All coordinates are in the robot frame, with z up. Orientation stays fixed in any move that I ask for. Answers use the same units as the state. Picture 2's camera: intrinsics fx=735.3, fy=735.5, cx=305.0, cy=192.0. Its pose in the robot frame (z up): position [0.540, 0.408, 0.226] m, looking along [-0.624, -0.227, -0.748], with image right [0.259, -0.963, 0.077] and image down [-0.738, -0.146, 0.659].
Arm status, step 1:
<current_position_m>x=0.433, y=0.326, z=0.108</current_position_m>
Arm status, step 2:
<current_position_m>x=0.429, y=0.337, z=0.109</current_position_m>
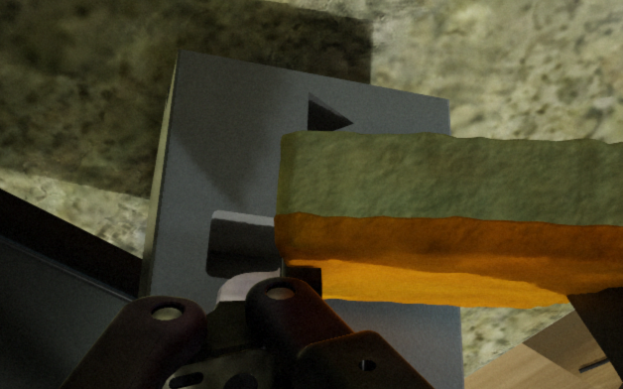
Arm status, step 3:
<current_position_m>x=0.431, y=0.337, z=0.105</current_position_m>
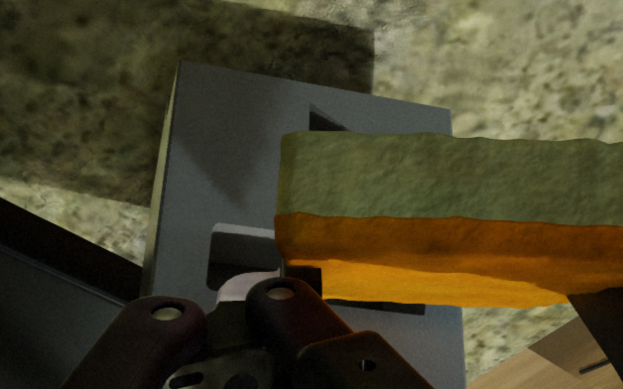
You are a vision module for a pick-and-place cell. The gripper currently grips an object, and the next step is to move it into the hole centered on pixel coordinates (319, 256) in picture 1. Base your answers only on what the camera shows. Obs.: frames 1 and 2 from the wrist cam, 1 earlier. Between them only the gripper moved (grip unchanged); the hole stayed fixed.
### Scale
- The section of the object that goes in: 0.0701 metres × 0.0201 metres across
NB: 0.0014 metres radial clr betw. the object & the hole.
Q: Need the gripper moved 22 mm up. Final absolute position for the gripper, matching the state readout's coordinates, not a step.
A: x=0.431, y=0.337, z=0.127
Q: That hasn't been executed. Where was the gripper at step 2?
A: x=0.429, y=0.337, z=0.109
